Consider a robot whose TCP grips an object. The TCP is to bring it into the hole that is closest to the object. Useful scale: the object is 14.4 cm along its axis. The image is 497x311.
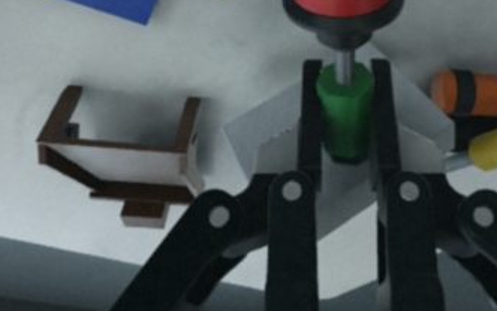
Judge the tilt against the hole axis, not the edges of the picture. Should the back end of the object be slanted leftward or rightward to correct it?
It should be slanted leftward.

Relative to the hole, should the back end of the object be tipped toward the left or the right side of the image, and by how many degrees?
Toward the left side, 10 degrees

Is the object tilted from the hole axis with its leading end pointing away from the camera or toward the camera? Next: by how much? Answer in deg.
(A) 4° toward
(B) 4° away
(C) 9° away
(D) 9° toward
A

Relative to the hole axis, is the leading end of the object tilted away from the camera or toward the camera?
Toward

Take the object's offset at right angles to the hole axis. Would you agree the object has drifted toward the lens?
Yes

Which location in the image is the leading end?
(346,137)

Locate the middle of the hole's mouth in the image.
(351,139)

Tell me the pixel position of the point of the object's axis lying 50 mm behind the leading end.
(343,17)

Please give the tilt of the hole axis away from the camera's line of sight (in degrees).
34°

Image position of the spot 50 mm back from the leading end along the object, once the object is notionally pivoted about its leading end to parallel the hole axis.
(313,32)

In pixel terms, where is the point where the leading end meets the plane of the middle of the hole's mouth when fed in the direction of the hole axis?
(354,162)

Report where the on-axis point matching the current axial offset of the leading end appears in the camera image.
(344,114)

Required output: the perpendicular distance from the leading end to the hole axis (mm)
9.9 mm

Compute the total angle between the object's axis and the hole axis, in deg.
11°
